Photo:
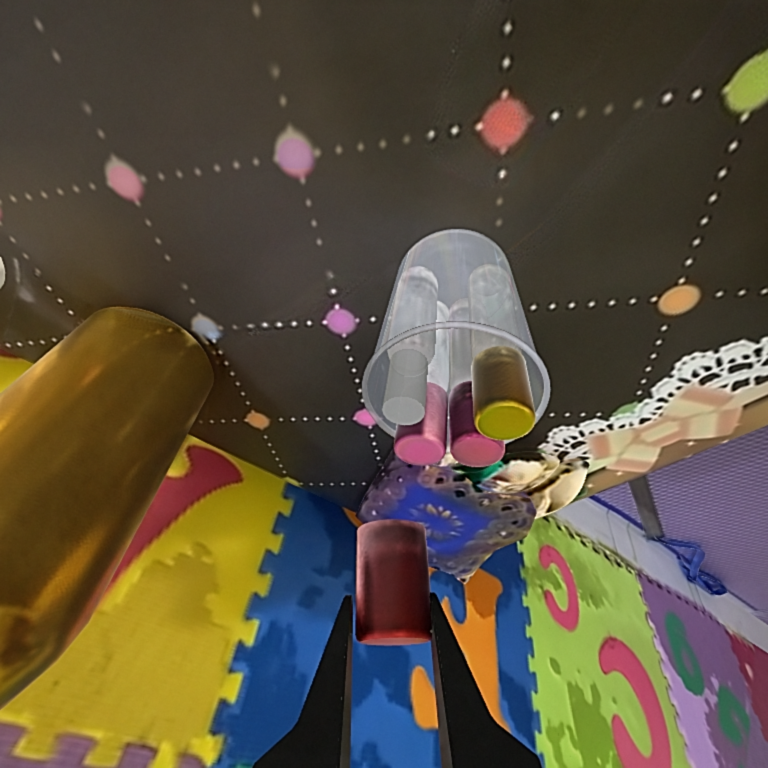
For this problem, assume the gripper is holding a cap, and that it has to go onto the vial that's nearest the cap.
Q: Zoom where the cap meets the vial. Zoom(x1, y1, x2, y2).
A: zoom(210, 370, 590, 750)
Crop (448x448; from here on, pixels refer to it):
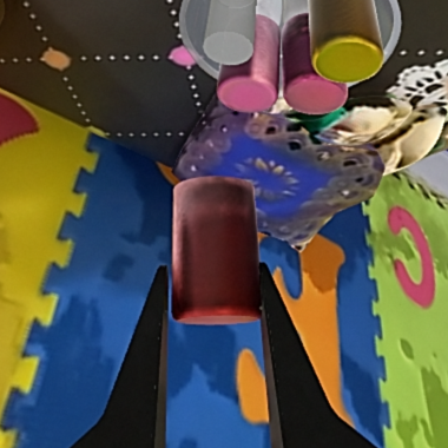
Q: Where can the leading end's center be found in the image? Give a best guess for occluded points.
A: (213, 189)
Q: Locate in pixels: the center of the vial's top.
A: (228, 48)
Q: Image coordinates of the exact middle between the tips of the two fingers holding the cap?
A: (215, 265)
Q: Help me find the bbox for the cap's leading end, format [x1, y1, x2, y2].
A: [173, 175, 253, 201]
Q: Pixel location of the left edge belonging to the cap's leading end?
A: (173, 189)
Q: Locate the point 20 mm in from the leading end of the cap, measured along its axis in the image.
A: (217, 298)
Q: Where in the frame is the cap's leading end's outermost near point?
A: (216, 175)
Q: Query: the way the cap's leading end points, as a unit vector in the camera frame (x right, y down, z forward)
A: [-0.02, -0.79, 0.61]
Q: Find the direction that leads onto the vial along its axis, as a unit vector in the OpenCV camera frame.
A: [0.12, -0.70, 0.70]
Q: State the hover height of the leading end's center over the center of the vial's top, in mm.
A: 33.5 mm
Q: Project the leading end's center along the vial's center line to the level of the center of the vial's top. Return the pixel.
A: (227, 65)
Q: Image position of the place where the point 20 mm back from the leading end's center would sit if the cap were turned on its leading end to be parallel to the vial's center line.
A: (201, 294)
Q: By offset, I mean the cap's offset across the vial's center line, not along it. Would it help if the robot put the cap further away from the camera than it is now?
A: No
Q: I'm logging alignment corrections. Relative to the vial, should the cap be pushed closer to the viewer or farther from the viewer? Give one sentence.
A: It should be pushed closer to the viewer.
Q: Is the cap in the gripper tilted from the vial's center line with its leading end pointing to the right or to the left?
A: Left
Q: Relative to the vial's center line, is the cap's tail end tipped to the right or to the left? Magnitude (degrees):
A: Right, 8°
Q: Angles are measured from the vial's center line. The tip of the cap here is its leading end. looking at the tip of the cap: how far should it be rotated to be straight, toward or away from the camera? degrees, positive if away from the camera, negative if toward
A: +7°
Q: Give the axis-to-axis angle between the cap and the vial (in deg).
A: 11°
